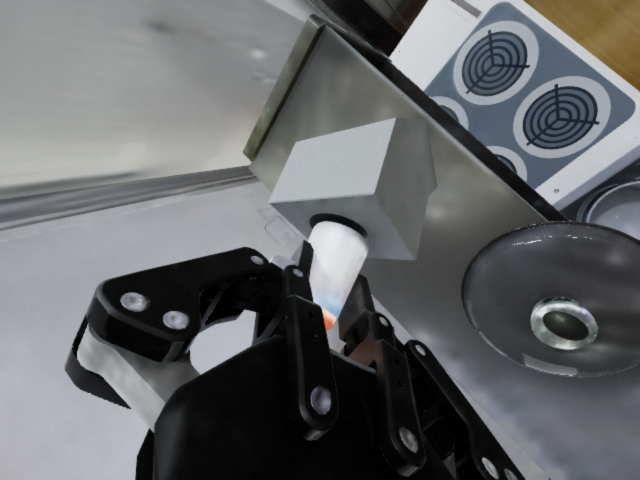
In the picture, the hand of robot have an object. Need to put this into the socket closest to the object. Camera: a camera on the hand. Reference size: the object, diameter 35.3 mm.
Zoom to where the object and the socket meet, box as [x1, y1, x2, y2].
[270, 190, 400, 320]
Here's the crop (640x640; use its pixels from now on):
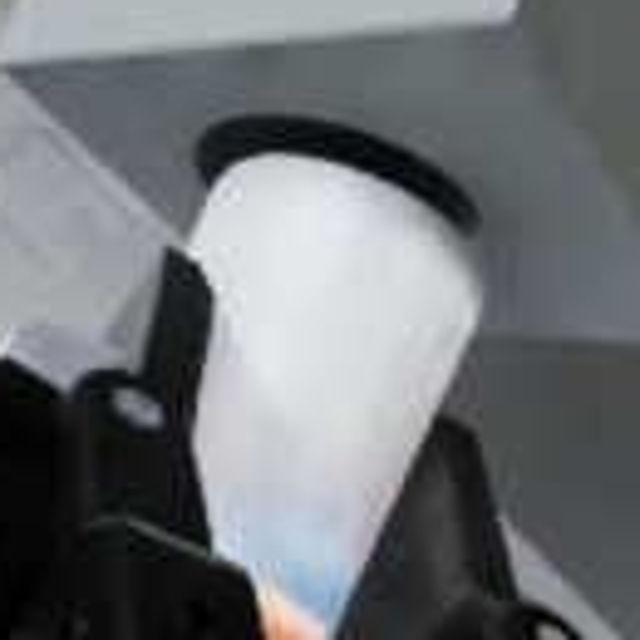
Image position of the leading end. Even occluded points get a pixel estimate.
(351, 237)
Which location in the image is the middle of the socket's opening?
(336, 199)
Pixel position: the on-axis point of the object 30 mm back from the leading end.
(255, 457)
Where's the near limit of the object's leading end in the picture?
(374, 172)
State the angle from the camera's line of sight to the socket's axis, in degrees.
64°
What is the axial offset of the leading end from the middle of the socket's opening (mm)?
2.4 mm
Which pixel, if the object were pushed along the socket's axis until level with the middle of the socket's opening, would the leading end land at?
(357, 220)
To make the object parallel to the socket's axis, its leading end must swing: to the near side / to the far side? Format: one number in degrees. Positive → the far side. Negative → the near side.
-1
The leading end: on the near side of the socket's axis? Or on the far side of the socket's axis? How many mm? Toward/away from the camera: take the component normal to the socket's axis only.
far side, 3.7 mm
